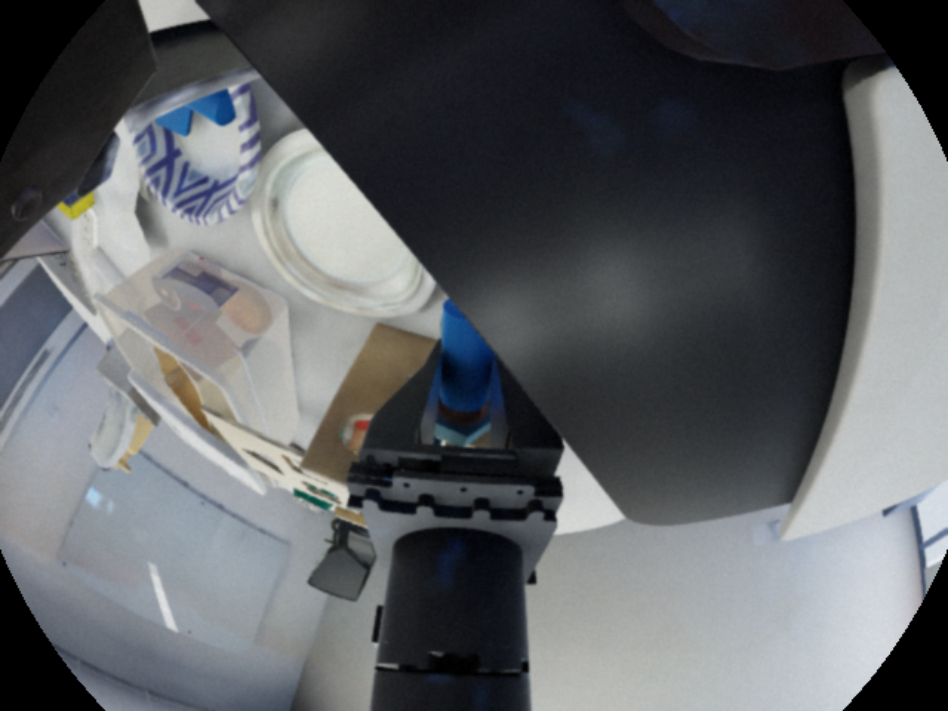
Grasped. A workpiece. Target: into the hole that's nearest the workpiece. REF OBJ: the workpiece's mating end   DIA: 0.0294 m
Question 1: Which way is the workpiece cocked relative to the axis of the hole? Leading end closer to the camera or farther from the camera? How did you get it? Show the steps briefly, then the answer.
Leading end at (464, 395)
30 mm back along its center line: (467, 354)
If it were straight, that would be at (475, 366)
The difference has a component of 10.1 px farther from the camera
At about 1.41 px/mm, that's 10.1 / 1.41 = 7.2 mm
Its tail end leans asin(7.2 / 30) = 14° that way, so its leading end points closer to the camera
Final answer: closer

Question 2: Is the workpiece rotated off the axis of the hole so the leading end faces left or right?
right

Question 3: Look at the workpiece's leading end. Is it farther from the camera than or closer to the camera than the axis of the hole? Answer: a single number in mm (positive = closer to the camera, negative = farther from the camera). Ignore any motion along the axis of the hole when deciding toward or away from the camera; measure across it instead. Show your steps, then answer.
Leading end at (464, 395), hole at (461, 400)
Gap along the axis ≈ 8.7 mm
Pushed straight in, it lands at (461, 402)
Its miss has a component of 2.4 px closer to the camera
Scale that way ≈ 1.34 px/mm
Offset = 2.4 / 1.34 = 1.8 mm
Final answer: 1.8

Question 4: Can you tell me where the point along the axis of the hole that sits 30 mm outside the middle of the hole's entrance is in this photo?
(471, 373)

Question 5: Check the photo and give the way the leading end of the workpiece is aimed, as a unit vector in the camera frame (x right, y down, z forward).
[-0.08, 0.82, 0.56]

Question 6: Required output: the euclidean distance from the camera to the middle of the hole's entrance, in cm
22.2 cm
